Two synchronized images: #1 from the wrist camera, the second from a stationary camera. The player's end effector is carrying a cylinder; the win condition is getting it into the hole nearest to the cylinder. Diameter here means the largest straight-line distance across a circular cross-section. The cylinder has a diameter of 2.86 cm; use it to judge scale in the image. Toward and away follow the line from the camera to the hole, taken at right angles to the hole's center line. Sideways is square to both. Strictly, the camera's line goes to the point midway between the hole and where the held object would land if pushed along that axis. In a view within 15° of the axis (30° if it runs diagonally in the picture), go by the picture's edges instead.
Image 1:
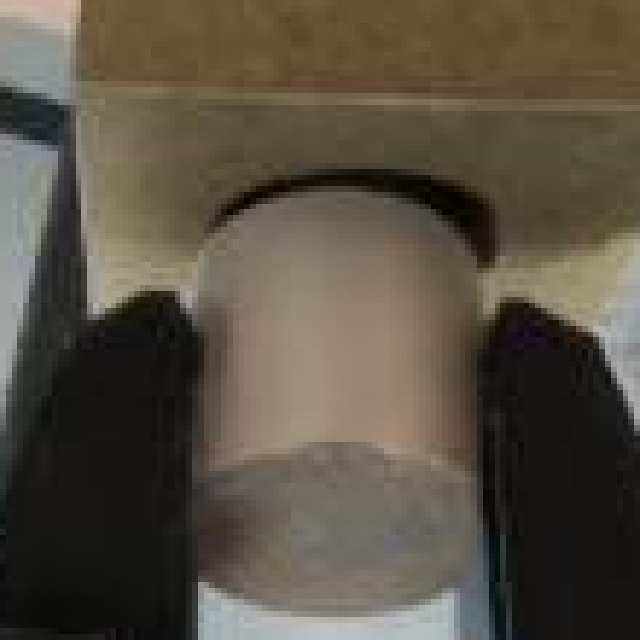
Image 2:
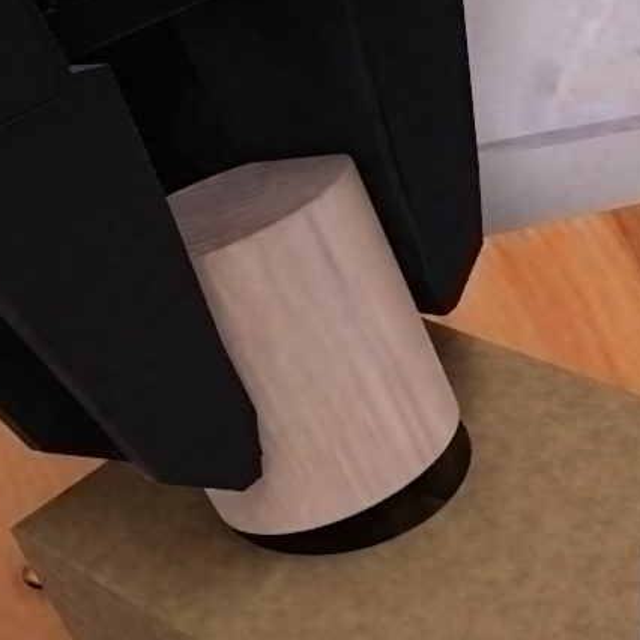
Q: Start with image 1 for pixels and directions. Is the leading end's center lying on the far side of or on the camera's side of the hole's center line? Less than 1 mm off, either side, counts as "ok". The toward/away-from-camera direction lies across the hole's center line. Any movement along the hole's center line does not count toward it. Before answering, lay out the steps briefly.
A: Image 1: leading end at (335, 286), hole at (356, 244)
Image 2: leading end at (340, 455), hole at (345, 464)
Let g be the gap along the axis, d the offset away from image 1's camera, and s the offset to the right in image 1
s ≈ -2.1 mm
In image 1 it looks 4.2 mm out along the axis: 0.88 g + 0.47 d = 4.2
In image 2 it looks 1.1 mm out along the axis: 0.78 g - 0.47 d + 0.41 s = 1.1
Solving: g = 3.7 mm, d = 2.0 mm
So: far side
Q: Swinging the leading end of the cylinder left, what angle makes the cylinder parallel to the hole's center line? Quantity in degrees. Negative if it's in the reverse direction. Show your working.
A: Leading end at (335, 286)
30 mm back along its center line: (336, 540)
If it were straight, that would be at (332, 576)
The difference has a component of 3.6 px right
At about 11.4 px/mm, that's 3.6 / 11.4 = 0.3 mm
Its back end leans asin(0.3 / 30) = 1° that way, so its leading end points left
So: -1
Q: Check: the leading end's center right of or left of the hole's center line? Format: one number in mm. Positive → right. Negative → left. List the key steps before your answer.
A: Leading end at (335, 286), hole at (356, 244)
Gap along the axis ≈ 3.7 mm
Pushed straight in, it lands at (335, 253)
Its miss has a component of 21.0 px left
Scale that way ≈ 10.07 px/mm
Offset = 21.0 / 10.07 = 2.1 mm
So: -2.1
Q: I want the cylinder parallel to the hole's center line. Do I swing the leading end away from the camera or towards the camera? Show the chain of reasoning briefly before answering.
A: If it were straight, the cylinder would be seen about 64° from end-on
It's seen about 48° from end-on
Its back end leans 64 - 48 = 16° towards the camera, so its leading end points away from the camera
So: towards
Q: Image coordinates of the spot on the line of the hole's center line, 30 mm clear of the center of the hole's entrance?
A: (356, 531)
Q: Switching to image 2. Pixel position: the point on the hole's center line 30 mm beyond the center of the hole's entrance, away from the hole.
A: (279, 235)
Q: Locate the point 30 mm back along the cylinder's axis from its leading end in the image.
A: (214, 208)
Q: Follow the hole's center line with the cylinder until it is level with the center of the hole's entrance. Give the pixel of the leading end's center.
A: (347, 480)
